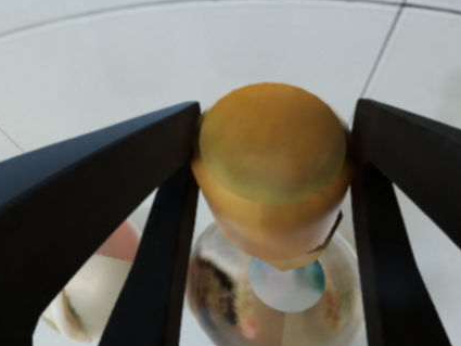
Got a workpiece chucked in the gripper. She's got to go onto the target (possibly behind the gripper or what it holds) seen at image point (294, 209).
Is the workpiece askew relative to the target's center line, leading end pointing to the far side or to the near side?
Near side

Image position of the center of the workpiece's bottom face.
[274, 198]

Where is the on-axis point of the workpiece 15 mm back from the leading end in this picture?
[277, 171]

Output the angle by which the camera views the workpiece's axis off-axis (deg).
24

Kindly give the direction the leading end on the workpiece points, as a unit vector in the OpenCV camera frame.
[-0.15, 0.44, 0.88]

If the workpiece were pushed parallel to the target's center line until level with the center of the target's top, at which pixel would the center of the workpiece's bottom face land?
[273, 207]

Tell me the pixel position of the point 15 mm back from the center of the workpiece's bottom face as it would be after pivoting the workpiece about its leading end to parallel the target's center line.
[277, 175]
